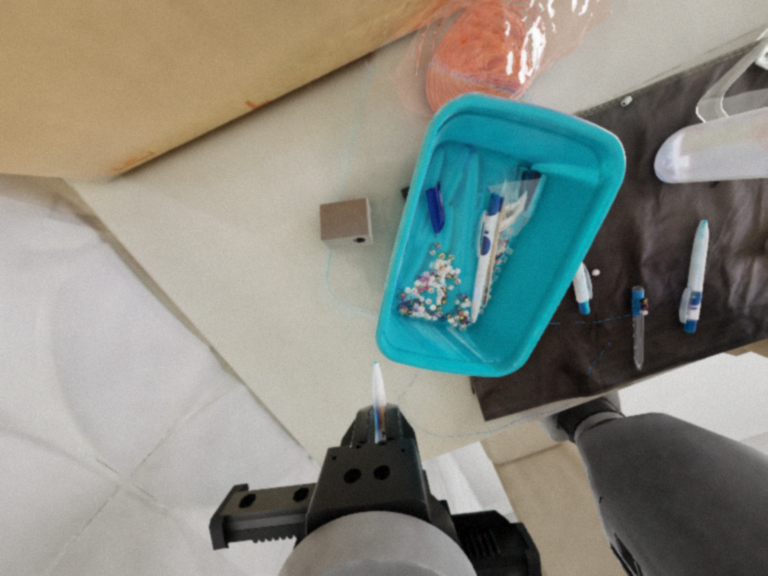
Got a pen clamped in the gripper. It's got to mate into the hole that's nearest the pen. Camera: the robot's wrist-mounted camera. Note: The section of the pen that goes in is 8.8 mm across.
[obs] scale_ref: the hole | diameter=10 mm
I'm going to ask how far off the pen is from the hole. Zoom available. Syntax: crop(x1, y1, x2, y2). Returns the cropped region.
crop(260, 170, 490, 400)
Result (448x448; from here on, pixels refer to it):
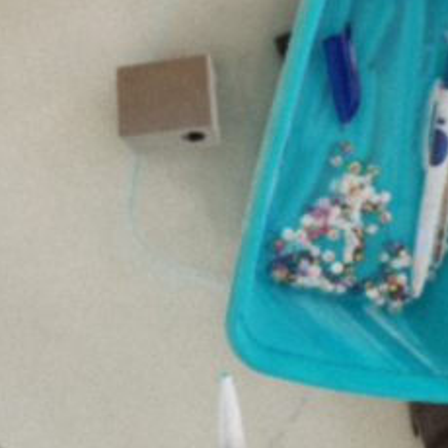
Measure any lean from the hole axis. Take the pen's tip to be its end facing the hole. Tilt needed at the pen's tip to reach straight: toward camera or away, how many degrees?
Toward, 12°
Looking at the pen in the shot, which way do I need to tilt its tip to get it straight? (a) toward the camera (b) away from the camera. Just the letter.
a
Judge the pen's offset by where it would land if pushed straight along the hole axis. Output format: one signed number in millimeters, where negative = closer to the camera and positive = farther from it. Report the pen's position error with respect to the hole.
6
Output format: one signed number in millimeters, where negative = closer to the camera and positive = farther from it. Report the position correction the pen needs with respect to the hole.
-6
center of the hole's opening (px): (193, 136)
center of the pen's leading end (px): (225, 374)
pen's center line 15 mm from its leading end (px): (228, 414)
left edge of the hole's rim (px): (182, 137)
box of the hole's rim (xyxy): [182, 131, 205, 141]
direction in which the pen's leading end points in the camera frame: [-0.10, -0.91, 0.40]
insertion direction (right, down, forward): [-0.09, -0.98, 0.20]
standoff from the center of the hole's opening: 100 mm
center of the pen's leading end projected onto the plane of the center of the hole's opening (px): (207, 141)
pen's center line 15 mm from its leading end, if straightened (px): (228, 413)
